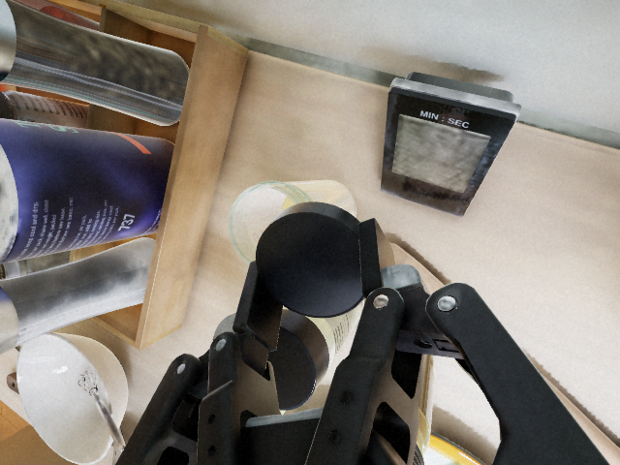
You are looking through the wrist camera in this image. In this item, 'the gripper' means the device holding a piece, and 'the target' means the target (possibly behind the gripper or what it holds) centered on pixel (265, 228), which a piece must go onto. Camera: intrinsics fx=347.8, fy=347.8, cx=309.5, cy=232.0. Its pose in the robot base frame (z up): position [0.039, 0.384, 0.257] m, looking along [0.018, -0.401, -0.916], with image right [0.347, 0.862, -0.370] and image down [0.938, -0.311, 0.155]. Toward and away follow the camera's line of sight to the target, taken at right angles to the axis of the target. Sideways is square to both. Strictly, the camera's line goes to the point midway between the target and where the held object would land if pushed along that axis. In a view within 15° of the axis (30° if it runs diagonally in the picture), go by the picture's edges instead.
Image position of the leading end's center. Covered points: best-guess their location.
[318, 255]
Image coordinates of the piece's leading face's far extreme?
[272, 273]
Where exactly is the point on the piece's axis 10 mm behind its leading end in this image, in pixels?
[312, 266]
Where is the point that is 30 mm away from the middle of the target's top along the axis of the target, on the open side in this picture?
[231, 238]
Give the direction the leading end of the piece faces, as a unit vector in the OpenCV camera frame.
[0.25, -0.41, 0.88]
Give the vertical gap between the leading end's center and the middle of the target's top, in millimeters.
13.9 mm
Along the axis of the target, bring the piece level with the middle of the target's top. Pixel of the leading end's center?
[328, 249]
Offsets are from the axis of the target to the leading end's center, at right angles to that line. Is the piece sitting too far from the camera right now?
No
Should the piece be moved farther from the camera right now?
Yes
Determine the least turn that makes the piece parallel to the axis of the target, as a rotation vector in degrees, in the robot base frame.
[1, -16, 0]
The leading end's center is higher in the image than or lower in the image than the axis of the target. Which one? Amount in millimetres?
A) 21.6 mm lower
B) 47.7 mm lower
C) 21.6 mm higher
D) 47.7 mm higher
A
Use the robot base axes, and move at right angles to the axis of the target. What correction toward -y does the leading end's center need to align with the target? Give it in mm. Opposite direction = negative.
28.7
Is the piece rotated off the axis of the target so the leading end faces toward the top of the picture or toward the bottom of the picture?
Up
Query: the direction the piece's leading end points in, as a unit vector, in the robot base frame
[-0.28, -0.01, -0.96]
